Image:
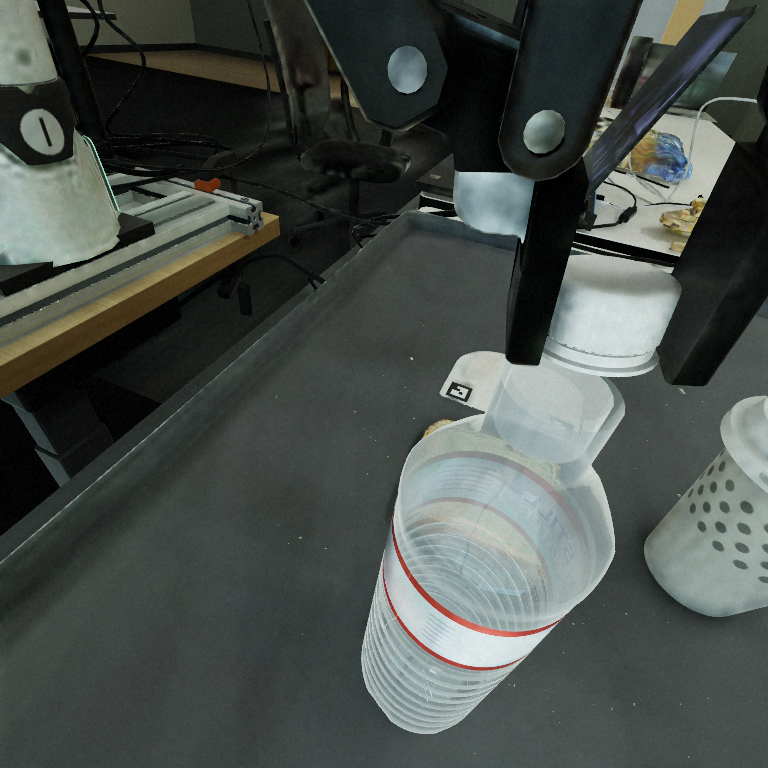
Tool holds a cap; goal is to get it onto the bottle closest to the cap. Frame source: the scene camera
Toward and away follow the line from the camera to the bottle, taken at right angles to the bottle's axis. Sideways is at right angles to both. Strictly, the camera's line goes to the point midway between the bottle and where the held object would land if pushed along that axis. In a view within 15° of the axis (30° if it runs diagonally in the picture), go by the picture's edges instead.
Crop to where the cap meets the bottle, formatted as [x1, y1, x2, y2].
[440, 280, 670, 510]
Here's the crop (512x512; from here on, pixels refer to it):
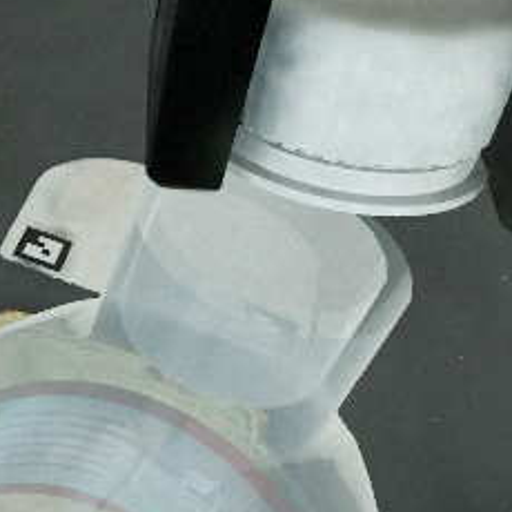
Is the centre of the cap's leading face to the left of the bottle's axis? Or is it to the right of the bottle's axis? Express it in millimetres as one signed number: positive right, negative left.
1.5
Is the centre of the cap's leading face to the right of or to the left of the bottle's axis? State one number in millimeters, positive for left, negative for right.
-1.5
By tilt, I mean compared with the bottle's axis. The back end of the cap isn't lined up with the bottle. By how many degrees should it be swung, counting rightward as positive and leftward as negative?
+7.8°
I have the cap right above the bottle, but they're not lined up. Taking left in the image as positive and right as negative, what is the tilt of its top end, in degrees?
7.8°
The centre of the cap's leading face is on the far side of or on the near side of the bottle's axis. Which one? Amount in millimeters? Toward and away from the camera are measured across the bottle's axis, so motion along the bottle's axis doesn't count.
far side, 9.5 mm
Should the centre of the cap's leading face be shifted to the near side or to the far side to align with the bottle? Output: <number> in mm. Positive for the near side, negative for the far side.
9.5
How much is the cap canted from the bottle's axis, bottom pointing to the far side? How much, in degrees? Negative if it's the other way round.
-3.1
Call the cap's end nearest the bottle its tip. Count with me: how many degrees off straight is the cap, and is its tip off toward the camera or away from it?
3.1 degrees, toward the camera.
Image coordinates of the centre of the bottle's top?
(269, 230)
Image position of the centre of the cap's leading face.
(330, 144)
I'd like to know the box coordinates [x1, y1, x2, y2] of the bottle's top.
[155, 161, 388, 313]
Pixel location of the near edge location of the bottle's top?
(236, 294)
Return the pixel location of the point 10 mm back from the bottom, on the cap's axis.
(360, 51)
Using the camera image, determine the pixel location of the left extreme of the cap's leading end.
(194, 109)
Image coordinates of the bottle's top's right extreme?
(387, 280)
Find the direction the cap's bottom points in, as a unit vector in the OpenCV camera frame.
[-0.01, 0.82, 0.57]
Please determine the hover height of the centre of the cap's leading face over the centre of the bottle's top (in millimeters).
5.6 mm
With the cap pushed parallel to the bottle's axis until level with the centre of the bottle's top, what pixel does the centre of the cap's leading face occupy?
(308, 189)
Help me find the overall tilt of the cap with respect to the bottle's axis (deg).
8.4°
